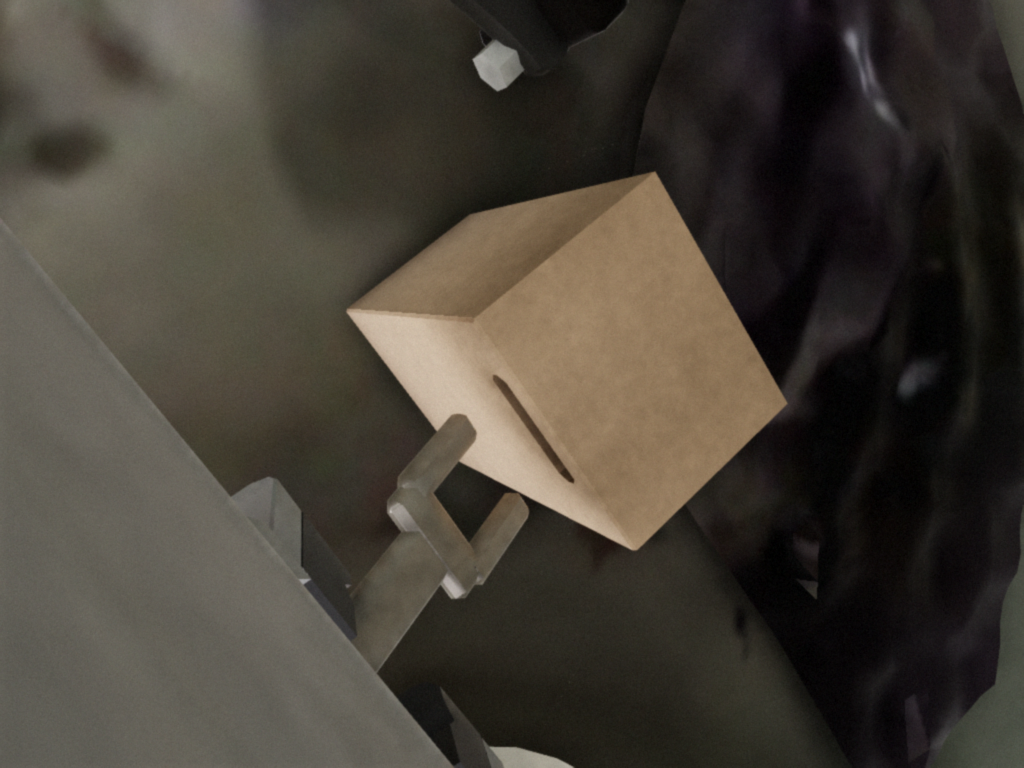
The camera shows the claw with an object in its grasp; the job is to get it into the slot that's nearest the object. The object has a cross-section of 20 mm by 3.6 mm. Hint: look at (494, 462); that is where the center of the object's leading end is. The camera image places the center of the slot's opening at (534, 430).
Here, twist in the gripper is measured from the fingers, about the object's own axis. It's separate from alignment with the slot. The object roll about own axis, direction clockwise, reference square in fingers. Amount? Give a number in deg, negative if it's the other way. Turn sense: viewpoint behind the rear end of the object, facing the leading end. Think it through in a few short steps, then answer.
Across its leading end, its midline runs from (458, 409) to (528, 512)
Square in the fingers, that would run from (458, 409) to (528, 512)
So it's rolled about 0°
Answer: 0
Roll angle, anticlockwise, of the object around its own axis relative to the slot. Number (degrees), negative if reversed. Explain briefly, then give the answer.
Across its leading end, its midline runs from (458, 409) to (528, 512)
Matched to the slot, that would run from (457, 409) to (529, 512)
So it's rolled about 2° clockwise
Answer: -2
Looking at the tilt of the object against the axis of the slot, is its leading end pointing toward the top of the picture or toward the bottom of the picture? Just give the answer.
up
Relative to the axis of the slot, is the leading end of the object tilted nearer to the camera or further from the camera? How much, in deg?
26° further
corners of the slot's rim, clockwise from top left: (488, 373), (501, 376), (578, 486), (563, 479)
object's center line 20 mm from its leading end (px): (420, 559)
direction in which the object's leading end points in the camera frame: [0.48, -0.58, 0.66]
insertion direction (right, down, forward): [0.73, -0.63, 0.26]
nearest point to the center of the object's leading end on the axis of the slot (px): (496, 463)
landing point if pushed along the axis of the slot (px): (532, 428)
